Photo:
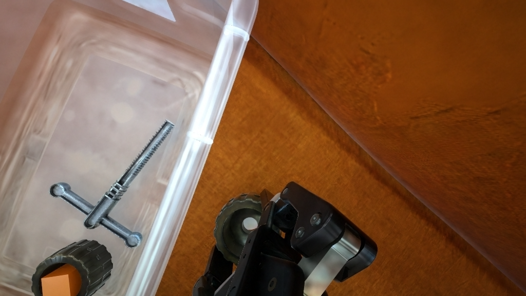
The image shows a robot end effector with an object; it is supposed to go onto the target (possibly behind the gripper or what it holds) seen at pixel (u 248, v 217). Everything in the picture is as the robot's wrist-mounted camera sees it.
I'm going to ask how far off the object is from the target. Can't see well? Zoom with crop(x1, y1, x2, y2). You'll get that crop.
crop(200, 190, 300, 290)
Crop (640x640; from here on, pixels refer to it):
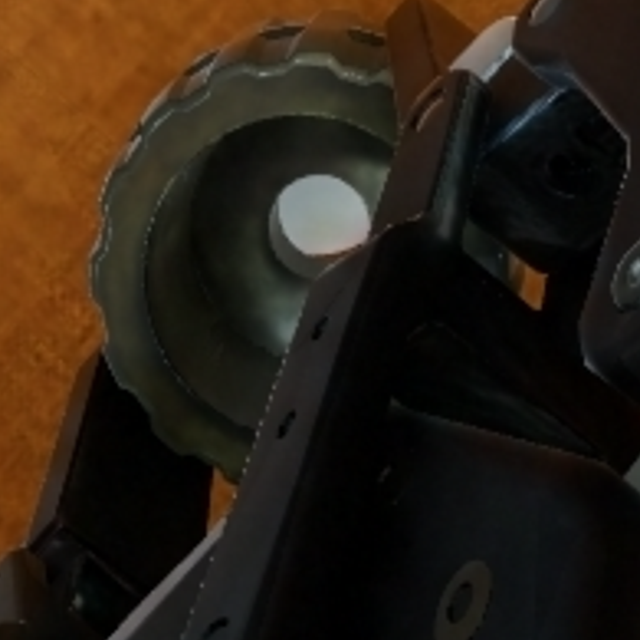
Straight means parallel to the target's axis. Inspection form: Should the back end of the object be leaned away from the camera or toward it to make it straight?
The back end should be leaned 4° away from the camera.
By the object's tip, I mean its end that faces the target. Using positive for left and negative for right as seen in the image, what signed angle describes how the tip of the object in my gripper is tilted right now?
-5°
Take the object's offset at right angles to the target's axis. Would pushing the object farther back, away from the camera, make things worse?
Yes
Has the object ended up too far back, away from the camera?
Yes
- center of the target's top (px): (309, 177)
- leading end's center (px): (327, 207)
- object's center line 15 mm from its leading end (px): (314, 239)
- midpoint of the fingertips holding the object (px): (305, 200)
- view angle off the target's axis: 20 degrees
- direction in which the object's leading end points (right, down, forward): [0.06, 0.07, 1.00]
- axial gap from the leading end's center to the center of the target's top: 5.5 mm
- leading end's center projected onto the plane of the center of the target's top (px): (329, 194)
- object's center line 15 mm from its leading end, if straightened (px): (322, 247)
